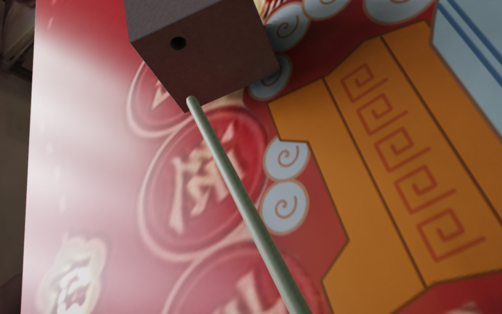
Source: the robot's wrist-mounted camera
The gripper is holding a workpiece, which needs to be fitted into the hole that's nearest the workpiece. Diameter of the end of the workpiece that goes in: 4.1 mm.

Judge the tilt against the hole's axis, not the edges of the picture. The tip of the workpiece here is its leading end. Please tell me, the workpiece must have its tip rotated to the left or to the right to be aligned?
To the right.

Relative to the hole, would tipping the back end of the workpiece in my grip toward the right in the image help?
No

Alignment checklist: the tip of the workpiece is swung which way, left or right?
left

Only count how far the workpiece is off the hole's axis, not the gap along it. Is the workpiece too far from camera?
No

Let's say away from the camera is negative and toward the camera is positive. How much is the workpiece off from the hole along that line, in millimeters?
+4 mm

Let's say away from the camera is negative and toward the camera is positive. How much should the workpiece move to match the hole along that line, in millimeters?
-4 mm
